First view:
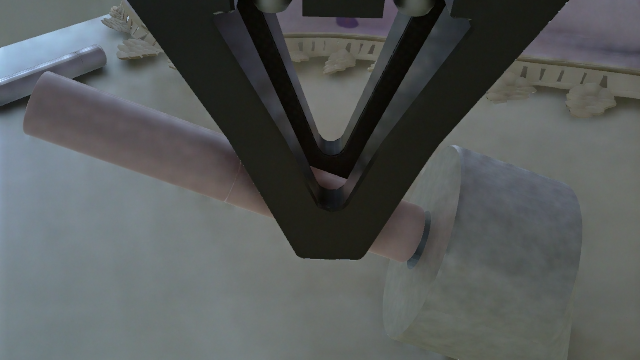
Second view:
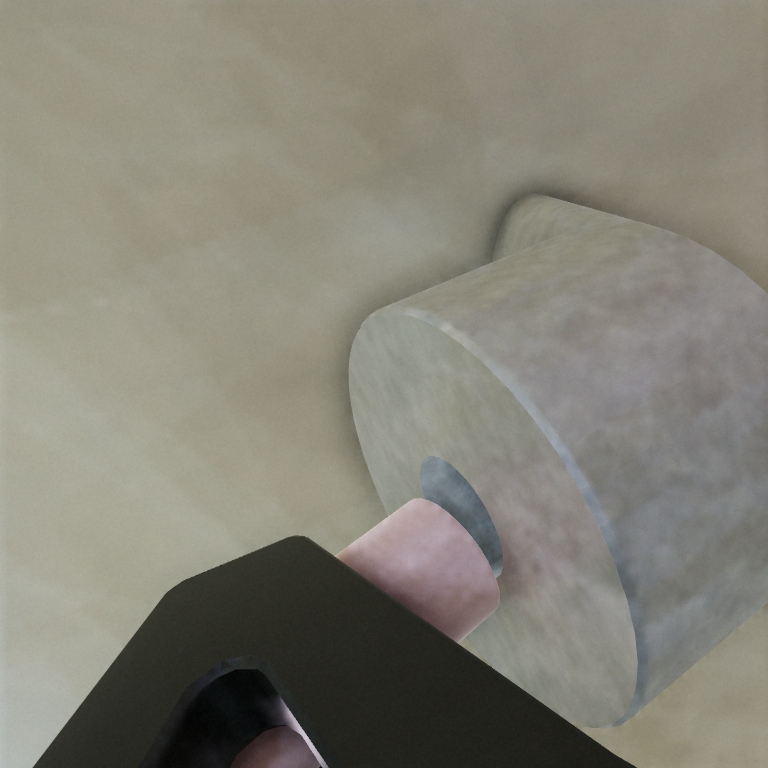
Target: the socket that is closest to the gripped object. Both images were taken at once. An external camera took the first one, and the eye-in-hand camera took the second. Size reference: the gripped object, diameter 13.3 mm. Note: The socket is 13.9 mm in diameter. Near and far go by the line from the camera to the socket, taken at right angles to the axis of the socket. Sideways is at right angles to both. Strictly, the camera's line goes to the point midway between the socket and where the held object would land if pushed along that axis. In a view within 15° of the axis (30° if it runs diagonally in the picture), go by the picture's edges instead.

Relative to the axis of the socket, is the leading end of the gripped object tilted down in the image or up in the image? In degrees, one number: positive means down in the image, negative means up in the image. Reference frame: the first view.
1.1

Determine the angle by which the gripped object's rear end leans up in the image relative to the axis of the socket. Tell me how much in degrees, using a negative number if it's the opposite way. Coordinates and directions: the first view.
1.1

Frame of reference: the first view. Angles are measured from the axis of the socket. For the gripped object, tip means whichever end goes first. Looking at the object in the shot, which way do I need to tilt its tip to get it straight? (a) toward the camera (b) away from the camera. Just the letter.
a

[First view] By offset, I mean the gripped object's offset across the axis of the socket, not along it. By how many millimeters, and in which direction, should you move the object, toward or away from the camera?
2.6 mm away from the camera

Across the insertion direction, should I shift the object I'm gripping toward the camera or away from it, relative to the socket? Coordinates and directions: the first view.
I should shift it away from the camera.
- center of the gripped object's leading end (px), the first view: x=412, y=234
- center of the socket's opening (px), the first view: x=418, y=239
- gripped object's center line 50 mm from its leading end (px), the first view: x=196, y=158
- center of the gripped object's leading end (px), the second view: x=454, y=551
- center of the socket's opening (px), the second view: x=458, y=517
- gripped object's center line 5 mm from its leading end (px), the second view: x=416, y=582
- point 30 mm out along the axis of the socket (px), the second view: x=179, y=682
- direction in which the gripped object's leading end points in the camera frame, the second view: [0.78, -0.48, 0.40]
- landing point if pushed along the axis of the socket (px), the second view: x=473, y=539
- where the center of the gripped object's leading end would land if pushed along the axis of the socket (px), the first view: x=422, y=238

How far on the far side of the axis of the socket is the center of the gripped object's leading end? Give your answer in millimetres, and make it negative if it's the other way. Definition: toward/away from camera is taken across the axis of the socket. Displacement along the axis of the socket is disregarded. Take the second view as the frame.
-0.4
